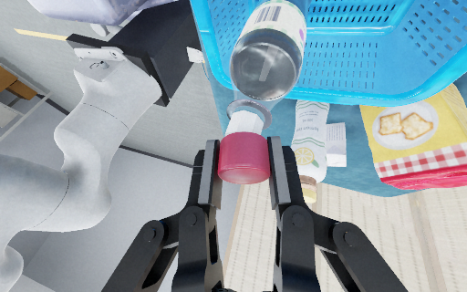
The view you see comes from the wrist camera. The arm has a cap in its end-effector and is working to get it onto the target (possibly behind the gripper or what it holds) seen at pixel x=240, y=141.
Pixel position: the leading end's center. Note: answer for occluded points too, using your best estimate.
[243, 145]
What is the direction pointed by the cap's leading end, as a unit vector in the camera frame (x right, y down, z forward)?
[0.04, -0.86, 0.51]
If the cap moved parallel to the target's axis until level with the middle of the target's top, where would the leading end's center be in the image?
[246, 138]
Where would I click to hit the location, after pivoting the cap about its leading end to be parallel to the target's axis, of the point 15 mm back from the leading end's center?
[237, 167]
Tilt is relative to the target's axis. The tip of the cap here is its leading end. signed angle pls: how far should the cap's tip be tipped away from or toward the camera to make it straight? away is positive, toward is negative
-5°
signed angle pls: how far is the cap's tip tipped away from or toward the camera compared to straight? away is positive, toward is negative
+5°
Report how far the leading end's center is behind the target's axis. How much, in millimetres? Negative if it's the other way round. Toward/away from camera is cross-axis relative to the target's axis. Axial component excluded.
-6
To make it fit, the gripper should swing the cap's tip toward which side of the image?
Right
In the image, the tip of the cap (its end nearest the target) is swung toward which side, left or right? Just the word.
left
